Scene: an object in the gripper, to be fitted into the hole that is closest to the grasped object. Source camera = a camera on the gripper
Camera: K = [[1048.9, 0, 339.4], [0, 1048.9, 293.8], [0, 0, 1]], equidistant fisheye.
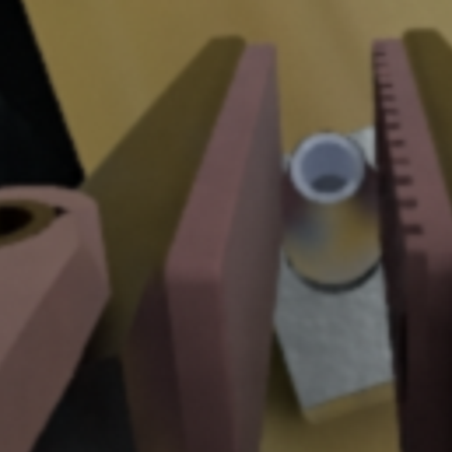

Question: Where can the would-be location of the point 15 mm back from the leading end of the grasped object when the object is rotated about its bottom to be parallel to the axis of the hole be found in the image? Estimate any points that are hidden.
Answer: [327, 198]
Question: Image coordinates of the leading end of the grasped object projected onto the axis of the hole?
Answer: [326, 202]
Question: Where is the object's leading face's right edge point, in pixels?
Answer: [384, 234]
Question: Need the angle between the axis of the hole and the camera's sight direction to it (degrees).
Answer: 14
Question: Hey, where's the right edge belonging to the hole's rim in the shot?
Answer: [384, 243]
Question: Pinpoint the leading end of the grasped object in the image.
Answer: [333, 234]
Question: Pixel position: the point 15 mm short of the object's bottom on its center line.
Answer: [330, 197]
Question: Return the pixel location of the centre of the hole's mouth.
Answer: [333, 244]
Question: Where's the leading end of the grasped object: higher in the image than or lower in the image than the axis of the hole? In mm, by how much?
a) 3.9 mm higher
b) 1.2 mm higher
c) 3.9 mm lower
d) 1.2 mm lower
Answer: c
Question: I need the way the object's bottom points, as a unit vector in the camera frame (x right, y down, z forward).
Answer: [0.02, 0.19, 0.98]
